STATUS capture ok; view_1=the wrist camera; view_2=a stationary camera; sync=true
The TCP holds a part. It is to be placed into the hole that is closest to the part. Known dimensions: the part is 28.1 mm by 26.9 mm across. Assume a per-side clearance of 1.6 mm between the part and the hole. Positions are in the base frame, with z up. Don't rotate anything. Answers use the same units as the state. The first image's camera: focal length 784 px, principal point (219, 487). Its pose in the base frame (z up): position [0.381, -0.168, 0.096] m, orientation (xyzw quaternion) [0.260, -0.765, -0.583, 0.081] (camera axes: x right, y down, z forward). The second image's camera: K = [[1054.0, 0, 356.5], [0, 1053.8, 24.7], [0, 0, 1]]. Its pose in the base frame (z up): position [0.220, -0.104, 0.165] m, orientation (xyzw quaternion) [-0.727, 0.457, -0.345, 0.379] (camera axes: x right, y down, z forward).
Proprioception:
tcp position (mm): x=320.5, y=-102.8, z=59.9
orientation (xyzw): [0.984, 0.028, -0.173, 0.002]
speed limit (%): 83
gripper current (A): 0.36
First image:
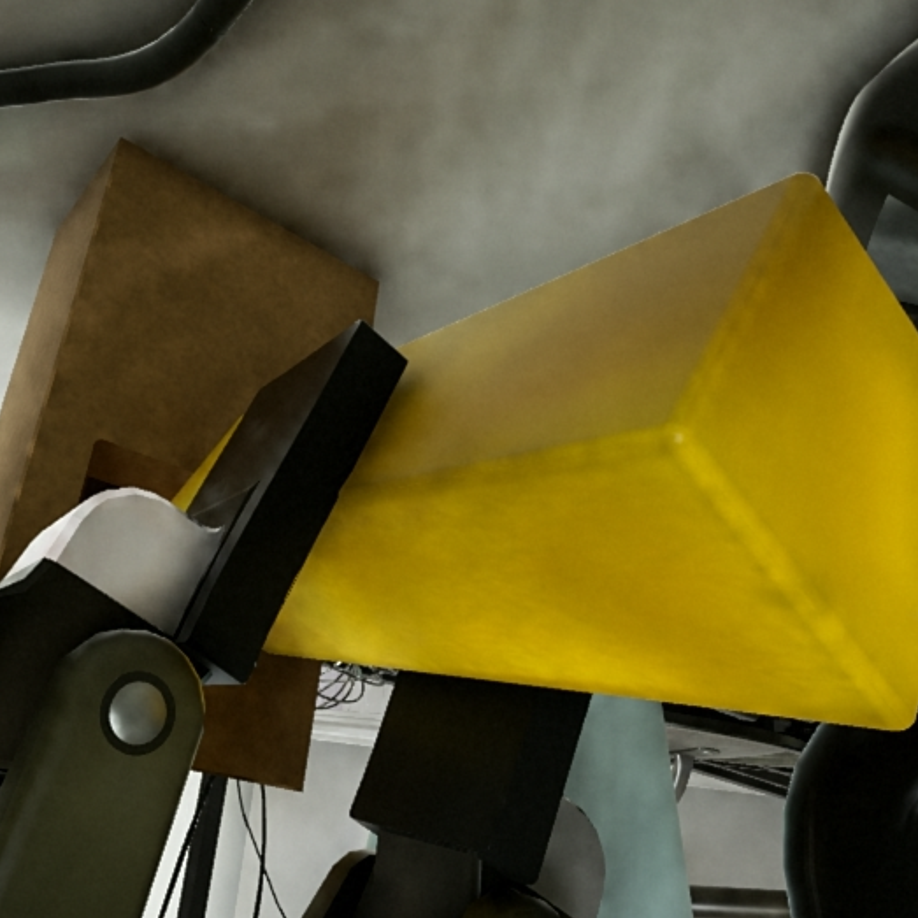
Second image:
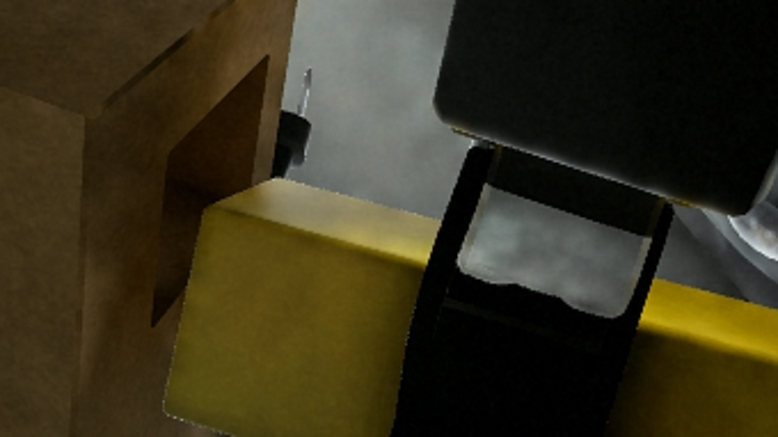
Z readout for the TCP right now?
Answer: 59.9 mm
